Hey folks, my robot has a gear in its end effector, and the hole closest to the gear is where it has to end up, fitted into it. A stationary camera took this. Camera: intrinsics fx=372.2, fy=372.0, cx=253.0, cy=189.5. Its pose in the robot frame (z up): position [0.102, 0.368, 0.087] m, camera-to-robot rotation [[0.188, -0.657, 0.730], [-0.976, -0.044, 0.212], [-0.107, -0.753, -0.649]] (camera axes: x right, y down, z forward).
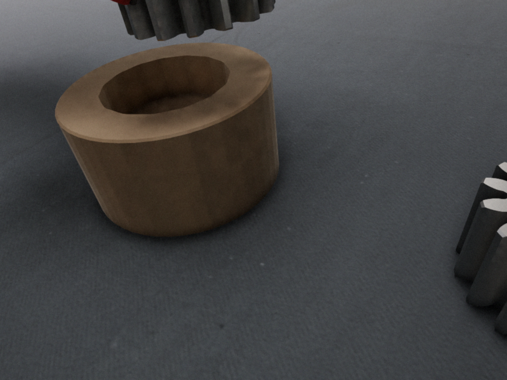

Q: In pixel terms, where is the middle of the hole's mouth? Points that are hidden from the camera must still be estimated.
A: [165, 81]
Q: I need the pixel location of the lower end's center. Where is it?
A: [202, 17]
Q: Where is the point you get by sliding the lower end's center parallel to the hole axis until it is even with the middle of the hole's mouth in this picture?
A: [214, 82]
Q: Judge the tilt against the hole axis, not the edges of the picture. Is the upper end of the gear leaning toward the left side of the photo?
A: Yes
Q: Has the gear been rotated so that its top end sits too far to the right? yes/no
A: no
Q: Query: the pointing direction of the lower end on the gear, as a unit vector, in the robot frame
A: [-0.05, -0.05, -1.00]
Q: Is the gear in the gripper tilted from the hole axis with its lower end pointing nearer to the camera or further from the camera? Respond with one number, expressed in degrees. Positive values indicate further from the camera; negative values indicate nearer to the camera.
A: -4
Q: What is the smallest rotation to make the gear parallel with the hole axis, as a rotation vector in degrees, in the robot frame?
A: [3, -3, 0]
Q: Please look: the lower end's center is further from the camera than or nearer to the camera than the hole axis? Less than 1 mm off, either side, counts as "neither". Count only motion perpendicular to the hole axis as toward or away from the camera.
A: nearer
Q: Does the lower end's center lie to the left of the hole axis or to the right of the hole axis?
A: right
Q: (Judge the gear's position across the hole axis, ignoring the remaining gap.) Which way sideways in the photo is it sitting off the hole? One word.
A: right
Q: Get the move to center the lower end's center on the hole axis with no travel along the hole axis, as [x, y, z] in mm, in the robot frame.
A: [1.4, 17.5, 0.0]
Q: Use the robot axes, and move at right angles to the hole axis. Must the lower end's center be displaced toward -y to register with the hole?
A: no
